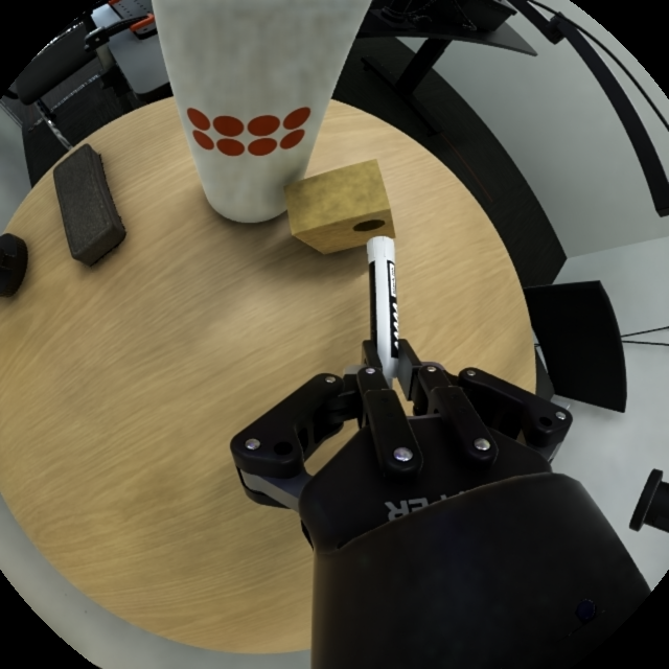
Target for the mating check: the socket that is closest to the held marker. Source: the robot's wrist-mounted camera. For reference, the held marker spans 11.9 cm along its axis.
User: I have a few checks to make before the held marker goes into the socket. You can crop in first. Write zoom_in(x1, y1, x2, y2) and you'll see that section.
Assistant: zoom_in(320, 200, 470, 350)
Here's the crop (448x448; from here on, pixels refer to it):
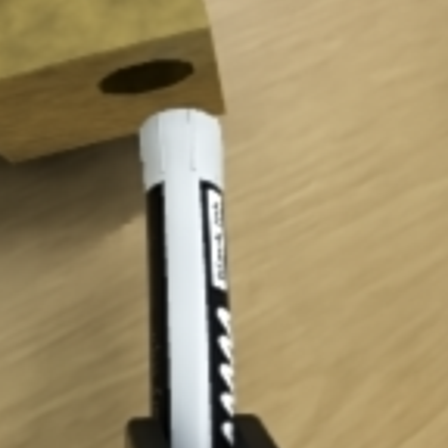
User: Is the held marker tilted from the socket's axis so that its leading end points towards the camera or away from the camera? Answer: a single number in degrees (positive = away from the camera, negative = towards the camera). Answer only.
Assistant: +19
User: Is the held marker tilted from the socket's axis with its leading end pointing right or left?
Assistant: Right
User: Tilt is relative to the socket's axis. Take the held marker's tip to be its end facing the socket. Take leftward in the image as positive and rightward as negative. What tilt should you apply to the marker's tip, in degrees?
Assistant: 8°
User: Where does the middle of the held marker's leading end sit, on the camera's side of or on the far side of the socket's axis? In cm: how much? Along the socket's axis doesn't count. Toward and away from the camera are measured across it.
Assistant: Unclear from this view: probably between 0.10 cm to the far side and 1.10 cm to the far side. A closer look or another angle would help.
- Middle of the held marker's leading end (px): [180, 130]
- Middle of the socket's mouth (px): [146, 78]
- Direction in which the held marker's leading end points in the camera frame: [0.02, -0.97, 0.25]
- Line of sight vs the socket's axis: 72 degrees
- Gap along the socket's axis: 1.31 cm
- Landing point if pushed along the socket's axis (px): [168, 79]
